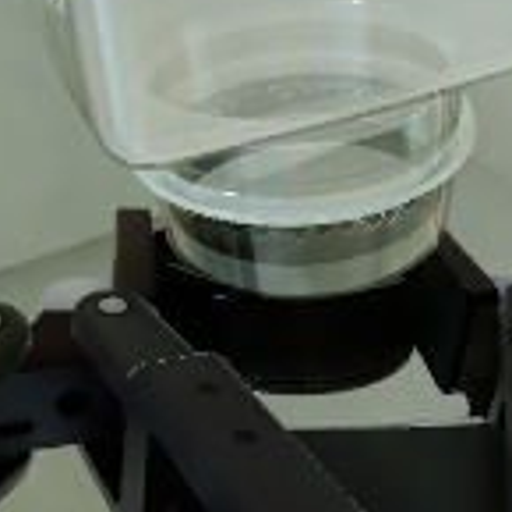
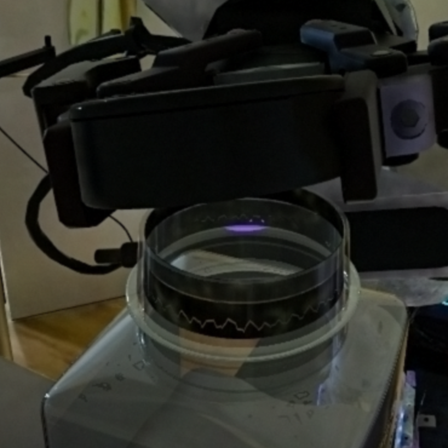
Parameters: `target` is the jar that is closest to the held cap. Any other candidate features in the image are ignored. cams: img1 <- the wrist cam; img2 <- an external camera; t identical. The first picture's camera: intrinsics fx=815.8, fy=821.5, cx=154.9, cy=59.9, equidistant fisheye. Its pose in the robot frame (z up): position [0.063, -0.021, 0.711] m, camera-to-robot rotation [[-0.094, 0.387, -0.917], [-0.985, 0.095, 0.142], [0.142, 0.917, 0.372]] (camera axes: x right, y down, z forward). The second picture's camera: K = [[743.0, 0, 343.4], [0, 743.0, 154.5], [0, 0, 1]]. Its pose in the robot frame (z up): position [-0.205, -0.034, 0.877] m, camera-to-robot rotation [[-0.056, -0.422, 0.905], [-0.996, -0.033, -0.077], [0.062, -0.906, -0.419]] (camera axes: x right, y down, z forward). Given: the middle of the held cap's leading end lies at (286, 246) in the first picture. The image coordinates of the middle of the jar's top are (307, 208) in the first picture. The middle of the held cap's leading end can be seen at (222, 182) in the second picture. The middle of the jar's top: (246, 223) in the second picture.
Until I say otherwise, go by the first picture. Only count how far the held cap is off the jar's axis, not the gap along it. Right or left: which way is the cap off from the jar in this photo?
It's off to the left.
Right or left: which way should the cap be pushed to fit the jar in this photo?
It should be pushed to the right.
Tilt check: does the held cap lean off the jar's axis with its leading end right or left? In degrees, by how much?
8.4 deg right
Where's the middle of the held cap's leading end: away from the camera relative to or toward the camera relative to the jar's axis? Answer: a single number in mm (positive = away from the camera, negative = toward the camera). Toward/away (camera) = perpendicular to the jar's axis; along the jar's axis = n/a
14.0
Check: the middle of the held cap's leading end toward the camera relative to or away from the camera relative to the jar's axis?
Away
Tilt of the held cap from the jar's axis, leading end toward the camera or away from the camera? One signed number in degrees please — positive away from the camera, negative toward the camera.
19.9
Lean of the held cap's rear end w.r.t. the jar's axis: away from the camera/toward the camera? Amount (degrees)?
19.9 deg toward
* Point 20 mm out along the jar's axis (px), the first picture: (312, 299)
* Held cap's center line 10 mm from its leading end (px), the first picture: (282, 294)
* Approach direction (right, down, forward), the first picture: [-0.14, -0.92, -0.37]
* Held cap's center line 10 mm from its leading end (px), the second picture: (216, 134)
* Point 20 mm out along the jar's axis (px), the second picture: (246, 145)
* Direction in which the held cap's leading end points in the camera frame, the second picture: [0.11, 0.99, 0.10]
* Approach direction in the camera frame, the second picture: [-0.06, 0.91, 0.42]
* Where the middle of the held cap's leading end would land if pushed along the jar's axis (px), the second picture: (222, 256)
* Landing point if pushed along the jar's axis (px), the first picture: (280, 168)
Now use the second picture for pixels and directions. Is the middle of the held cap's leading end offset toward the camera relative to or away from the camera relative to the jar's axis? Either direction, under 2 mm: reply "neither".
Toward
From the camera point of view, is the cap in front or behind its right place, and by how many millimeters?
In front, 13.7 mm
